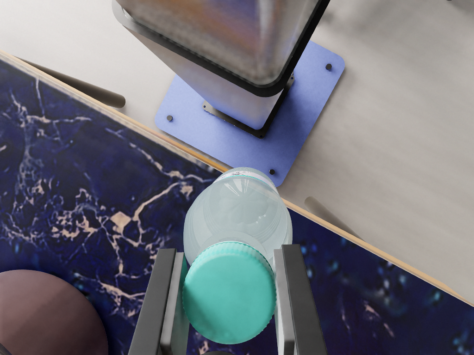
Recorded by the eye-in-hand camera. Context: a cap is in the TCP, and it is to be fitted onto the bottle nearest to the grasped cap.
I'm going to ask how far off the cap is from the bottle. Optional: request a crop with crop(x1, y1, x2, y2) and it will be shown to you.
crop(120, 160, 300, 340)
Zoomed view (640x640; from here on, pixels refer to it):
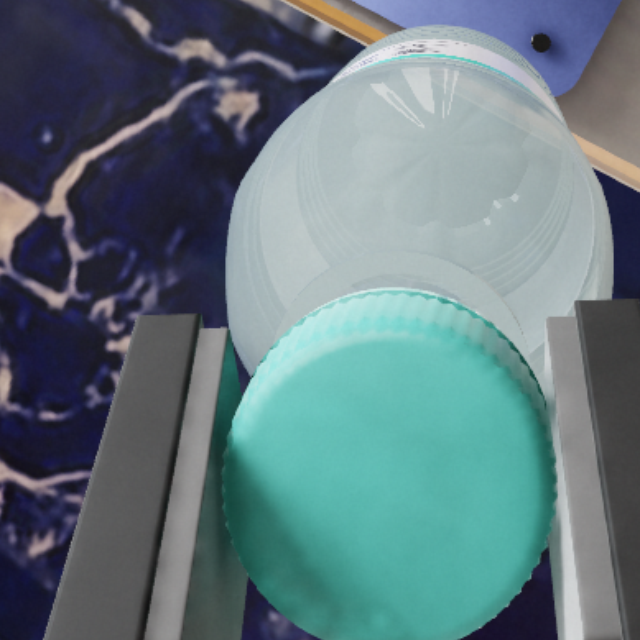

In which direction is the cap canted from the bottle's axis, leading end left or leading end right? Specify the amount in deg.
0°

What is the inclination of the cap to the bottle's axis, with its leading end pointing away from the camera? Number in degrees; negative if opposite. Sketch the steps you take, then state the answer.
Leading end at [394, 442]
10 mm back along its center line: [391, 469]
If it were straight, that would be at [388, 480]
The difference has a component of 10.7 px towards the camera
At about 9.65 px/mm, that's 10.7 / 9.65 = 1.1 mm
Its back end leans asin(1.1 / 10) = 6° that way, so its leading end points away from the camera
Answer: 6

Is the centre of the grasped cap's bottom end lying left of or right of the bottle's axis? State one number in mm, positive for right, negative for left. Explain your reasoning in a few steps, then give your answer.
Leading end at [394, 442], bottle at [398, 382]
Gap along the axis ≈ 17.2 mm
Pushed straight on, it lands at [403, 387]
Its miss has a component of 5.4 px right
Scale that way ≈ 8.31 px/mm
Offset = 5.4 / 8.31 = 0.6 mm
Answer: 0.6

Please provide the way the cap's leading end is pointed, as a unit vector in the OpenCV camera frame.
[0.02, 0.02, 1.00]

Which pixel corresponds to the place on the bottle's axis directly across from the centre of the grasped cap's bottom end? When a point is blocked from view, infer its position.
[389, 436]
